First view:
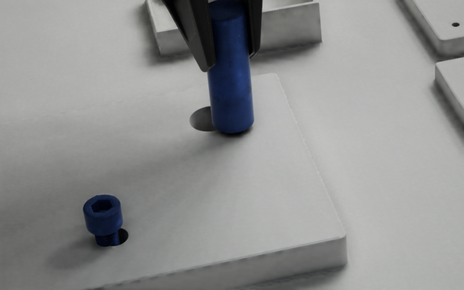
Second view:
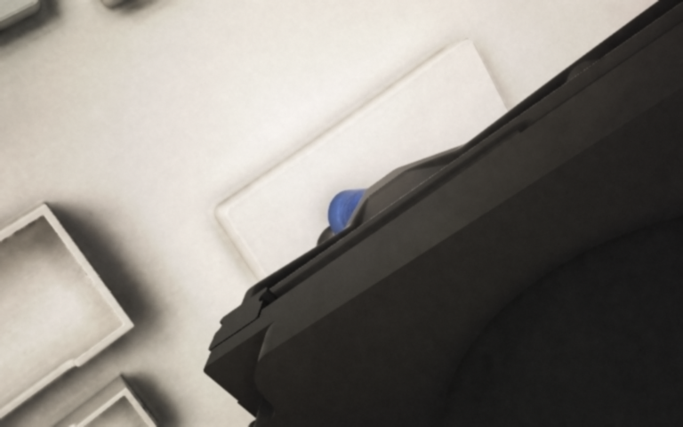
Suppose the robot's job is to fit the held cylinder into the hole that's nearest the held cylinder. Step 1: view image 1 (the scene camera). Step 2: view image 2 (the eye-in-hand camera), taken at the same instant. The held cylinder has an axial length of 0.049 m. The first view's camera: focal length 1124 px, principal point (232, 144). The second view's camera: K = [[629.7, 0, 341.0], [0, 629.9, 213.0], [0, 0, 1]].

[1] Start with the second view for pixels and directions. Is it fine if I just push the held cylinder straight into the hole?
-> No. Shift the held cylinder 11 mm toward the bottom of the picture and 1 mm nearer to the camera. Then push it straight in.
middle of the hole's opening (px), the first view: (210, 118)
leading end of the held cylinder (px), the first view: (233, 121)
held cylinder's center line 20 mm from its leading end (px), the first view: (229, 77)
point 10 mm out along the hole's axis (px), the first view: (207, 96)
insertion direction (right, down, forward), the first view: [0.10, 0.80, 0.59]
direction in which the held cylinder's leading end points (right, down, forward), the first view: [0.08, 0.80, 0.60]
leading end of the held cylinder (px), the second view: (349, 215)
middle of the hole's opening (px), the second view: (340, 249)
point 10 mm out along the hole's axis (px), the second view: (355, 251)
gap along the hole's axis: 2 mm
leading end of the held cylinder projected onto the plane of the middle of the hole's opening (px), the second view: (346, 215)
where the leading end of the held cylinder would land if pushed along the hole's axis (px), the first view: (233, 125)
